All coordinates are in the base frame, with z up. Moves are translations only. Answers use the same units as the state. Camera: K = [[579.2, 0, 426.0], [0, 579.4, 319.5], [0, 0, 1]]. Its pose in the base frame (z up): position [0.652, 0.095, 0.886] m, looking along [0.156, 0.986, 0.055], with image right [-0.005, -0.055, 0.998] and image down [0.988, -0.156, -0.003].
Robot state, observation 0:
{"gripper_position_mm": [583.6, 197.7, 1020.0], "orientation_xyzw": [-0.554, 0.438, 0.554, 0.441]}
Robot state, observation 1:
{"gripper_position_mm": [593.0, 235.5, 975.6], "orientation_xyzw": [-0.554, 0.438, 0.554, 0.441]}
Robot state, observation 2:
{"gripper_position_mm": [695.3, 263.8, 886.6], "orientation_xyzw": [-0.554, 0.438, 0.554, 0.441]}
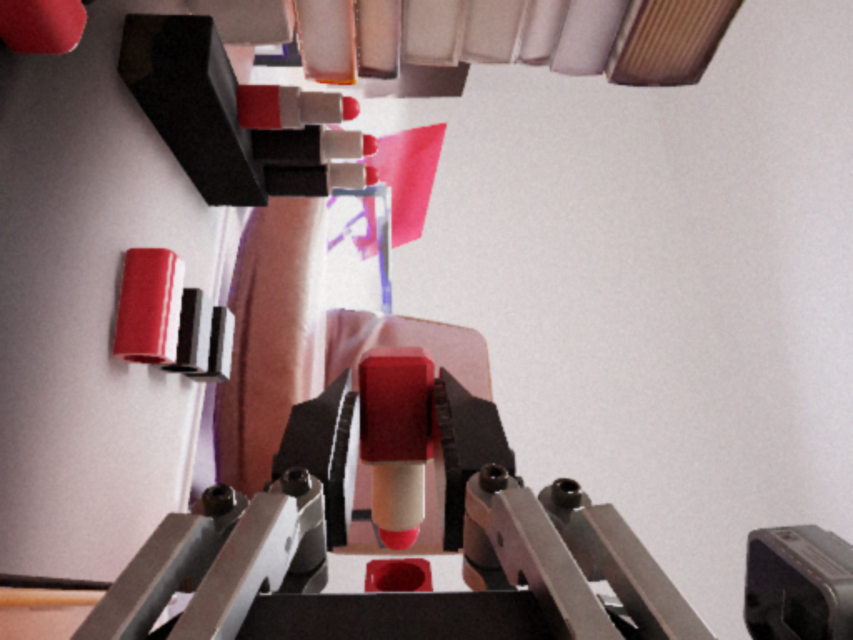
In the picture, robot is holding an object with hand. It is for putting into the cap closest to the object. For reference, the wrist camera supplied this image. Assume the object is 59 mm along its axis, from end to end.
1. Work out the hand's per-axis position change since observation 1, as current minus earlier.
[102.3, 28.3, -89.0]
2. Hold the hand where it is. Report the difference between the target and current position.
[0.0, 0.0, 0.0]
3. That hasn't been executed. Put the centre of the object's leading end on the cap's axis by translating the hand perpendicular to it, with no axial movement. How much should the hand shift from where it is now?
[0.0, 4.4, -0.1]
